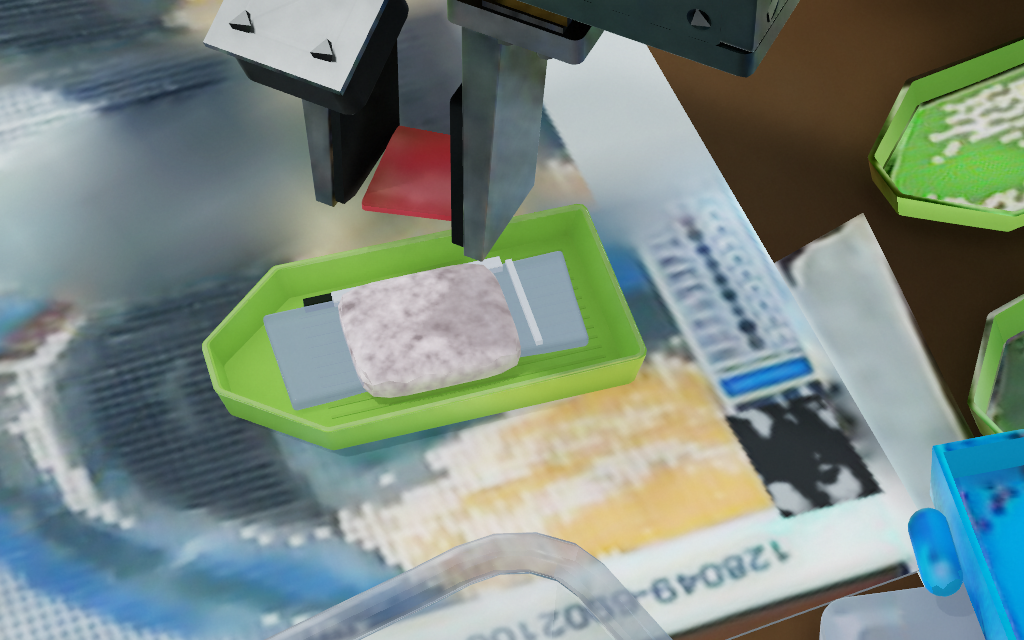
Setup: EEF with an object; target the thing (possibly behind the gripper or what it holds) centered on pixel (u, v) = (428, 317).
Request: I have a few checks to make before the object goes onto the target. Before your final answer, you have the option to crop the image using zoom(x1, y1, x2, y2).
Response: zoom(280, 40, 780, 540)
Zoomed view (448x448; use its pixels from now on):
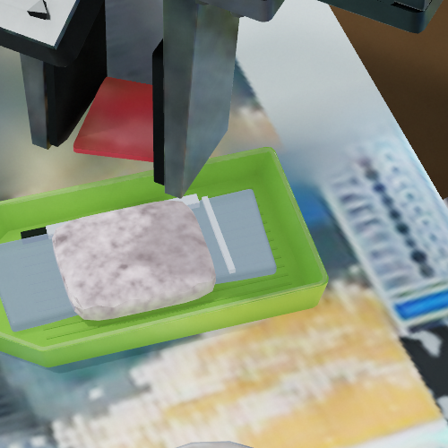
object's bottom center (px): (135, 126)
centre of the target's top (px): (133, 248)
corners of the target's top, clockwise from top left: (53, 221), (183, 193), (214, 276), (81, 304)
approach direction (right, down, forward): [0.02, 0.67, 0.74]
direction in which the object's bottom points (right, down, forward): [-0.01, 0.67, 0.74]
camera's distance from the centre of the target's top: 69.6 cm
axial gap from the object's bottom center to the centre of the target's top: 50 mm
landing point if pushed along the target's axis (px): (143, 273)
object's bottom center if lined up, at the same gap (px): (125, 100)

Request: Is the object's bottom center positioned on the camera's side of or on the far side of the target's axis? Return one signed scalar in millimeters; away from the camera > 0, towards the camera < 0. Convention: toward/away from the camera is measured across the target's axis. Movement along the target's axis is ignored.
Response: -8

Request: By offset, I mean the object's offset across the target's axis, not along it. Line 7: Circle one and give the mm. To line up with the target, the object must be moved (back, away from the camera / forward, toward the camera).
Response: Back, away from the camera, 8 mm

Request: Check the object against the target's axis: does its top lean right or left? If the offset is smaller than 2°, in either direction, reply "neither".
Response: neither

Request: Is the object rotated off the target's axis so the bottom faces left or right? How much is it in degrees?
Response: left, 1°
